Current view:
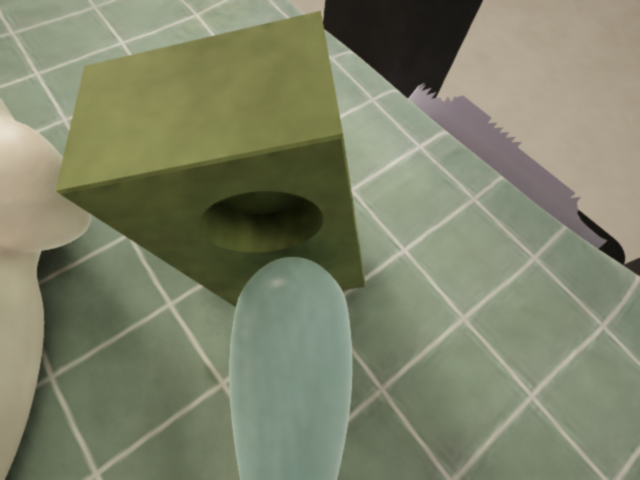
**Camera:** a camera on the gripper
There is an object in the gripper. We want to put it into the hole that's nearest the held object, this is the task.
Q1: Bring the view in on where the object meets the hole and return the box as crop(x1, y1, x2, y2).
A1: crop(100, 90, 490, 480)
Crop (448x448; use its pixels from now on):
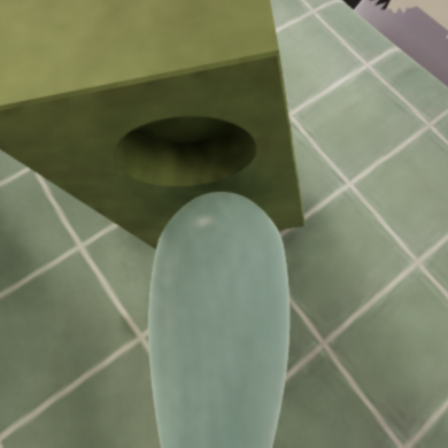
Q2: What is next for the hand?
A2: Tilt the object's rear end 6.2° to the right and 5.9° toward the viewer, pivoting on its leading end. Shift the object 7.7 mm to the left and 15.1 mm toward the viewer. Then slide it straight in.
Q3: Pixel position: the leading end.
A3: [222, 194]
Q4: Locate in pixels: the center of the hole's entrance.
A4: [185, 156]
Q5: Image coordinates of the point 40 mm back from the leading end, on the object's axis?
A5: [216, 374]
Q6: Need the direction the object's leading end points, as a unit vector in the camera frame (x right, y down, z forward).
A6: [0.00, -0.94, 0.34]
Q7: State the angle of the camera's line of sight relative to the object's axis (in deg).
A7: 73.3°
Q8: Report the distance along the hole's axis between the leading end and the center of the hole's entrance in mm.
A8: 3.1 mm
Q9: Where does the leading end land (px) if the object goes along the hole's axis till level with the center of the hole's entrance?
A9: [221, 182]
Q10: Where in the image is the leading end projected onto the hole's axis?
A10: [186, 169]
